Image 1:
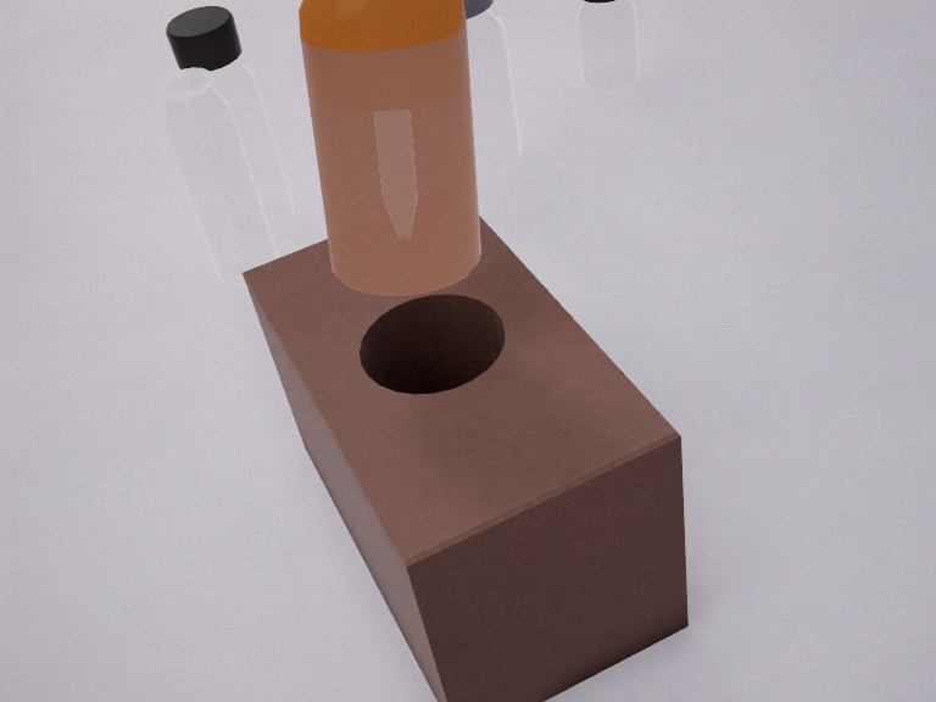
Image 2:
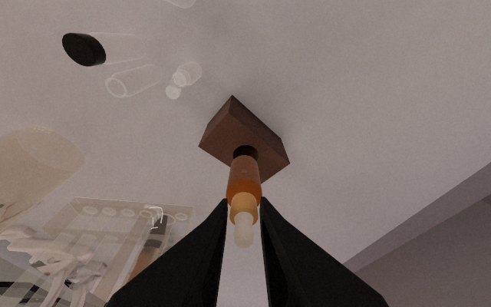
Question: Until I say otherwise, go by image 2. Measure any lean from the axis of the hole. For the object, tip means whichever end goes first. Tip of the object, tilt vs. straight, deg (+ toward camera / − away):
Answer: -13°
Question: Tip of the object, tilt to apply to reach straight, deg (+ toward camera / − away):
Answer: 13°
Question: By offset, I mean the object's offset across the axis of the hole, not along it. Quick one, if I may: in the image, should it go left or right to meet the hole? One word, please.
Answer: right
